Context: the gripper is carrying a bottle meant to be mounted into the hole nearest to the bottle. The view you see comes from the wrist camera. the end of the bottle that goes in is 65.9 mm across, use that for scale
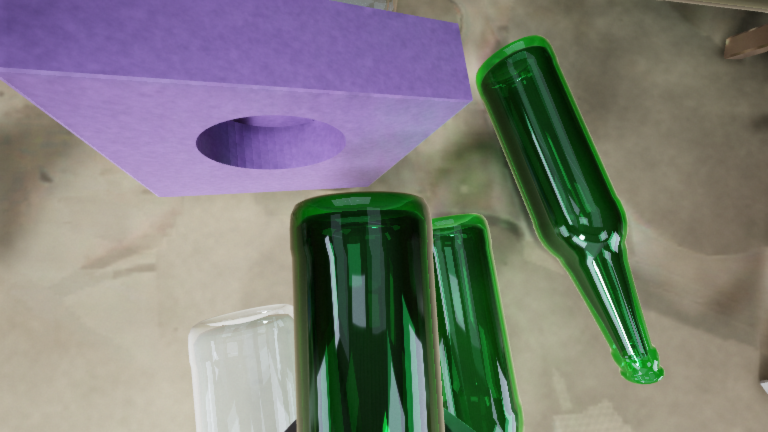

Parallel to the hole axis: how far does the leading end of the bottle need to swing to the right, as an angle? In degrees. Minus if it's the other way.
-4
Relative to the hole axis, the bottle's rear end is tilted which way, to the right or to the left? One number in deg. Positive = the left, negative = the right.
4
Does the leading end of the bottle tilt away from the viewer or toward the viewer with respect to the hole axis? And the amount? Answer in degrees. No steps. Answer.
Toward, 3°
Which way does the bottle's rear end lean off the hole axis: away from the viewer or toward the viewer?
Away
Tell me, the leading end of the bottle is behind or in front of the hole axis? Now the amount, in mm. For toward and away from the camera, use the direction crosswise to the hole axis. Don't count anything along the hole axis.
In front, 7.2 mm
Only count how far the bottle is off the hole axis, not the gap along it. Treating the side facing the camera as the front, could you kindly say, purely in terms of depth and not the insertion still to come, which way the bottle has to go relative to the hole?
Toward the back
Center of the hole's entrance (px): x=276, y=147
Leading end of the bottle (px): x=360, y=200
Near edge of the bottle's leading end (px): x=368, y=189
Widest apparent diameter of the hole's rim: 150 px
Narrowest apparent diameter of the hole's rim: 54 px
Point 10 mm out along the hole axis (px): x=278, y=167
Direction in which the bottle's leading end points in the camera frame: [-0.06, -0.99, 0.09]
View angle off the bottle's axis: 82°
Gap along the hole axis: 32.1 mm
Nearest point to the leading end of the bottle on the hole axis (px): x=283, y=211
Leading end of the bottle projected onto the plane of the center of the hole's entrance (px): x=352, y=137
